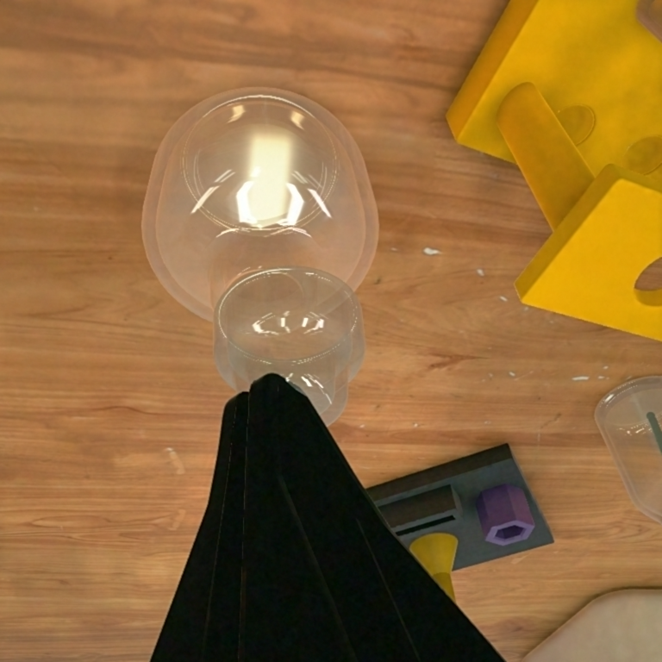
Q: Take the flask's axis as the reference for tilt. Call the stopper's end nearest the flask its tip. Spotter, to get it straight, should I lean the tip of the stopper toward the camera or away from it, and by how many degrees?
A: Away from the camera, 3°

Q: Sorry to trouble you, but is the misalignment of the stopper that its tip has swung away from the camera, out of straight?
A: No

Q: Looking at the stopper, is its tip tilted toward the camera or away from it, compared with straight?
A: toward

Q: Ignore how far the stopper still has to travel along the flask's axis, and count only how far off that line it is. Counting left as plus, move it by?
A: 6 mm

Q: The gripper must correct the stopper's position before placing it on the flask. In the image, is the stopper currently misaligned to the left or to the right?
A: To the right

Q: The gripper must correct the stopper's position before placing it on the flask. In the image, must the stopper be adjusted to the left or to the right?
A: To the left

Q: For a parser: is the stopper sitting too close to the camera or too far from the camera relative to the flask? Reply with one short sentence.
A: It is too close to the camera.

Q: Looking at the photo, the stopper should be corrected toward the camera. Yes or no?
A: No

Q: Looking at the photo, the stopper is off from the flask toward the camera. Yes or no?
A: Yes
